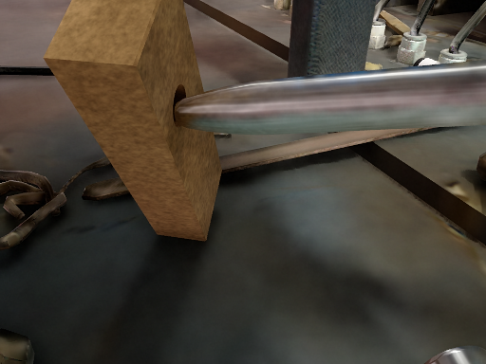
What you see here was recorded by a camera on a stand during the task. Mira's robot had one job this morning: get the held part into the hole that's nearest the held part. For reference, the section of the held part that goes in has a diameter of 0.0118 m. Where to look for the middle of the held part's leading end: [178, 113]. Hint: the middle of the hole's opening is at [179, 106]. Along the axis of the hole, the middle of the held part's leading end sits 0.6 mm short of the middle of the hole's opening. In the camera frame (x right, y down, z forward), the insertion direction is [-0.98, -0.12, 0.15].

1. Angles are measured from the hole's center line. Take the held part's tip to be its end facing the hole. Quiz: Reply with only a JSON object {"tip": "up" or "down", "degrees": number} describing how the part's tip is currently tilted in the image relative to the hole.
{"tip": "down", "degrees": 8}
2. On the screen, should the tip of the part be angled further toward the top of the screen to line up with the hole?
Yes
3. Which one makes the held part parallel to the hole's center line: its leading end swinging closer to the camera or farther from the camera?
Closer
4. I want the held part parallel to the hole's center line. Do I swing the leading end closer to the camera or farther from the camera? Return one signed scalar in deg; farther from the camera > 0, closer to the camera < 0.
-12
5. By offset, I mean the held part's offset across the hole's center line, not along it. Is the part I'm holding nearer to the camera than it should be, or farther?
It's nearer than it should be.
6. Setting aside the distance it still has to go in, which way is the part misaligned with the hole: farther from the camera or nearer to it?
Nearer
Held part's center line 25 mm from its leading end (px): [259, 108]
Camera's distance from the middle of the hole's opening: 13.7 cm
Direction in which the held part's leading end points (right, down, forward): [-0.93, 0.00, 0.37]
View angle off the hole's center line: 73°
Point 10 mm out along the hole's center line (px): [212, 109]
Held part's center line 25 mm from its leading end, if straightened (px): [263, 122]
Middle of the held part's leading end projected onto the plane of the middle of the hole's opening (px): [175, 113]
